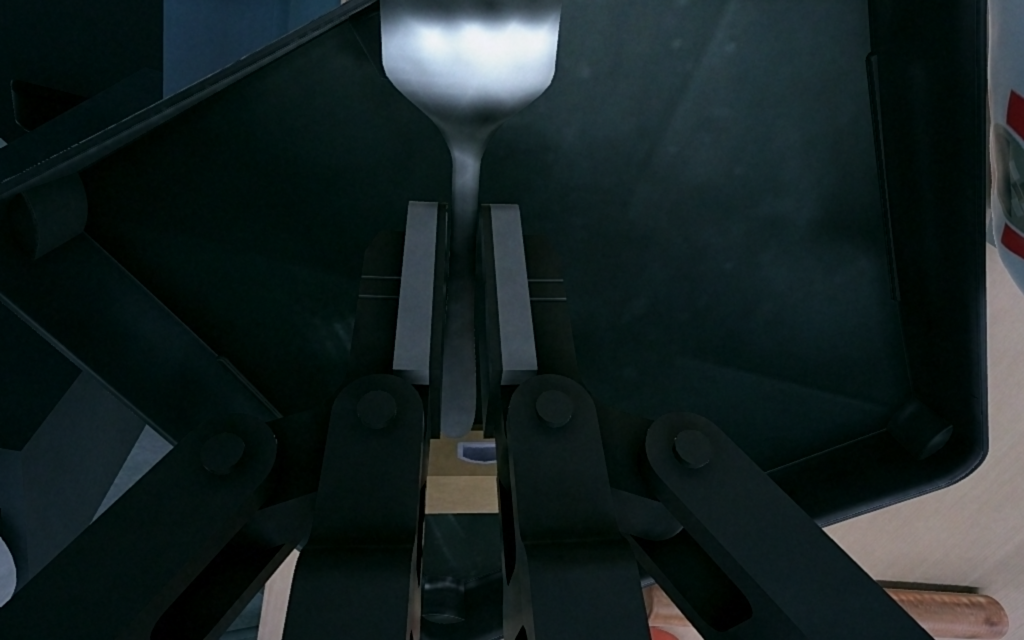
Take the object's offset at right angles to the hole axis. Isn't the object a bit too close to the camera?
Yes
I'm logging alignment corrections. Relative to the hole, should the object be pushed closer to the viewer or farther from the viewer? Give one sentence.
It should be pushed farther from the viewer.
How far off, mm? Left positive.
10.3 mm
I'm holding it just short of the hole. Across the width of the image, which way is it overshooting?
To the left.
